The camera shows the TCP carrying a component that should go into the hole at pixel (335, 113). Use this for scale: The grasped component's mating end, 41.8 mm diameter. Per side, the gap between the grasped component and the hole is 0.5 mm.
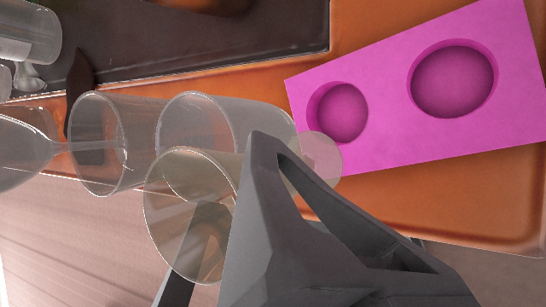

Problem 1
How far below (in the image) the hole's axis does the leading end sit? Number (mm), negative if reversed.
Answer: 28.5
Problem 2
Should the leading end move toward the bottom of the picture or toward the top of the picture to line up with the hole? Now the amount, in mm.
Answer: 28.5 mm up
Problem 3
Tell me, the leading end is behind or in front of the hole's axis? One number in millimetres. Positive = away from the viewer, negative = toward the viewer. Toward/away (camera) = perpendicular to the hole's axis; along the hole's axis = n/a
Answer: 15.0
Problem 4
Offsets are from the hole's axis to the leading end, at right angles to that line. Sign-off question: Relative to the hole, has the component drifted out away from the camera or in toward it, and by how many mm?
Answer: Out away from the camera, 15.0 mm
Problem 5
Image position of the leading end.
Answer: (311, 163)
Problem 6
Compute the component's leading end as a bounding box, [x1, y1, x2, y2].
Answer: [283, 130, 343, 195]
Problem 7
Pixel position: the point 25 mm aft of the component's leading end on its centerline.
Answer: (293, 169)
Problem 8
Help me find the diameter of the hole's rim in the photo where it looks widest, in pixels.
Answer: 65
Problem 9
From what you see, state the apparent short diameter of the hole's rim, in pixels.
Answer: 62
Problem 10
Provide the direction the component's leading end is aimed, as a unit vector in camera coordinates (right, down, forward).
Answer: [0.52, -0.12, 0.85]
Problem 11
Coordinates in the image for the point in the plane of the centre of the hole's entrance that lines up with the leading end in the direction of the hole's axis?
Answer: (322, 159)
